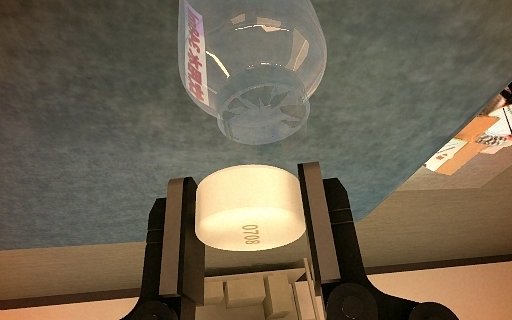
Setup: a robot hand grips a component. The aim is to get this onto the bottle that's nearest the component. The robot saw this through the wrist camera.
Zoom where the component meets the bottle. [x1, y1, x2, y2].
[170, 70, 380, 280]
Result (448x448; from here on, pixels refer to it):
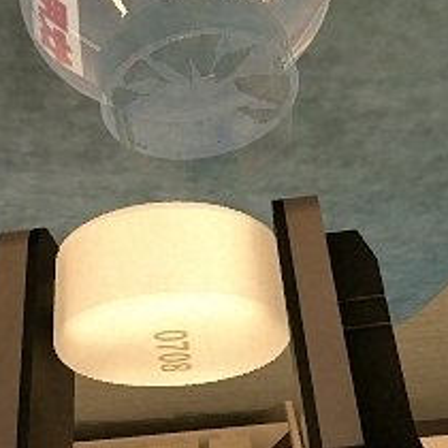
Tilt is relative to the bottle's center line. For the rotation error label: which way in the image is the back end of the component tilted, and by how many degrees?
Left, 5.0°
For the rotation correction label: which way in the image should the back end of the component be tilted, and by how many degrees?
Right, 5.0°
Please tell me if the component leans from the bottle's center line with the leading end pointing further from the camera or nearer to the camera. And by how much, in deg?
1.2° nearer
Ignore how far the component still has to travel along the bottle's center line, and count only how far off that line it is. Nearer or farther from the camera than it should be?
farther
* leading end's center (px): (168, 254)
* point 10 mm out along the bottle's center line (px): (217, 187)
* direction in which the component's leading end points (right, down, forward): [-0.06, -0.85, 0.52]
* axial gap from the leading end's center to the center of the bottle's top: 16.3 mm
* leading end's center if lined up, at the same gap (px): (224, 221)
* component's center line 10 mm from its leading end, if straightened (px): (176, 310)
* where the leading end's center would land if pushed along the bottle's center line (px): (156, 172)
